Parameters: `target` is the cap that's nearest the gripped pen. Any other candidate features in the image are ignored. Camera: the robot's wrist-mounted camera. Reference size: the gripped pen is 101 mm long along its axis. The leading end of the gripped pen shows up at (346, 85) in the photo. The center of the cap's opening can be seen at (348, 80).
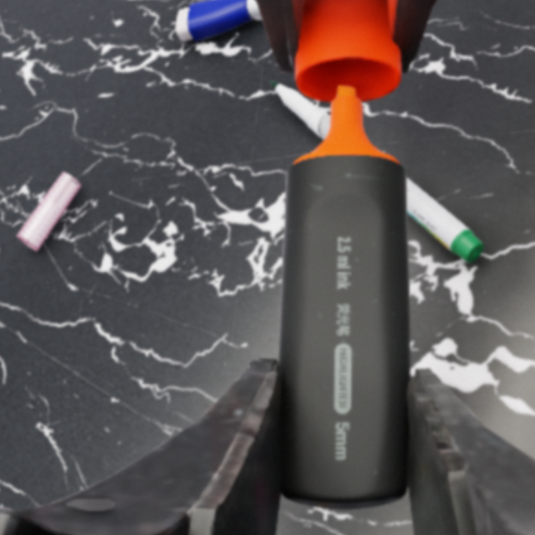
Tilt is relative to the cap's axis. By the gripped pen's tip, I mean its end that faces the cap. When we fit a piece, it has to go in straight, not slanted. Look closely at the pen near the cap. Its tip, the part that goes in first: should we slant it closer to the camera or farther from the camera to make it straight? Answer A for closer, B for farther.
B

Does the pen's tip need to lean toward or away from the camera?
It needs to lean away from the camera.
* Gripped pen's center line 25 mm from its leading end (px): (345, 167)
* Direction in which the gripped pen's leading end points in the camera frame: [0.02, -0.87, 0.49]
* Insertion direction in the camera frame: [0.01, -0.83, 0.55]
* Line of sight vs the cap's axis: 45 degrees
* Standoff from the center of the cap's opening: 1.6 mm
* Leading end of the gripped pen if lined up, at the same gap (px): (348, 85)
